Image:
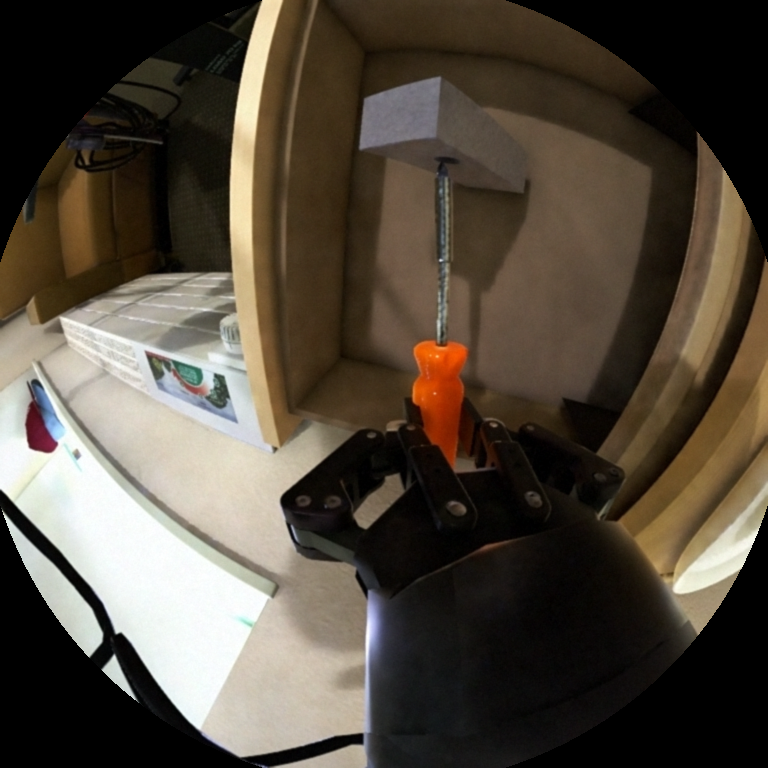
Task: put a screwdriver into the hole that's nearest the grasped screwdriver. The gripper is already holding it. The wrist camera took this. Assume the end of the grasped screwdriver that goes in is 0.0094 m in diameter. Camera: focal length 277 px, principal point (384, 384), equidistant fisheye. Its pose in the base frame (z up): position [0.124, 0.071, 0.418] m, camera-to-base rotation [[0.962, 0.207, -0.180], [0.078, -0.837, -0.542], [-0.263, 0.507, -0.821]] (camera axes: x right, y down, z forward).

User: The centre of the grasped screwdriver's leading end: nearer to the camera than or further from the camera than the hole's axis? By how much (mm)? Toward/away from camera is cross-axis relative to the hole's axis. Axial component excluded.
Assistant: Can't tell exactly from this view: probably between 4 mm nearer and 6 mm further. A closer look or another angle would help.

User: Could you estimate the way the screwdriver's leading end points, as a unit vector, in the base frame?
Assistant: [-0.13, 0.98, -0.17]

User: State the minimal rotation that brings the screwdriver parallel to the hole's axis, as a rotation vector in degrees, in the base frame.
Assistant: [10, 0, -8]

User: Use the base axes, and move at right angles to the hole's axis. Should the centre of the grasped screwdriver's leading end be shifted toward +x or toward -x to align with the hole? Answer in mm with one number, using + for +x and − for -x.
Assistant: 3

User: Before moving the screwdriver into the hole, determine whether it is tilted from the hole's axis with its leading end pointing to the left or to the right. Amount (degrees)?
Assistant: left, 7°

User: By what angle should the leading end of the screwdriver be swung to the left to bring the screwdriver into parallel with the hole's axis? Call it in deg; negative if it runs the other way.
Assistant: -7

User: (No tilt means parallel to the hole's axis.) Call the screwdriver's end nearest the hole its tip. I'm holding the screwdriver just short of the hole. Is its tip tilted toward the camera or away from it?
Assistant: Away from the camera.

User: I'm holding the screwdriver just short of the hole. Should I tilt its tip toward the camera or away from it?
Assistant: Toward the camera.

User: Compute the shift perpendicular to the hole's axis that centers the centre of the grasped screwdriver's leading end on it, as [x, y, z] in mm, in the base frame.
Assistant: [3.2, 0.0, 3.1]
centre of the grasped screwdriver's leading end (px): (442, 161)
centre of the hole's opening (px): (447, 160)
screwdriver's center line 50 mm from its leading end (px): (444, 247)
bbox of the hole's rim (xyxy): [433, 156, 462, 164]
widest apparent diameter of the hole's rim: 28 px
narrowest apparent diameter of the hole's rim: 6 px
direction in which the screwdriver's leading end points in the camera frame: [-0.01, -0.93, -0.37]
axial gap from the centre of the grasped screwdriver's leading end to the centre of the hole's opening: 0 mm
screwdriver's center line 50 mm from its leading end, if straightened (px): (432, 246)
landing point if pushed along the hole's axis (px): (442, 161)
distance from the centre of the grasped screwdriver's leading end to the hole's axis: 4 mm
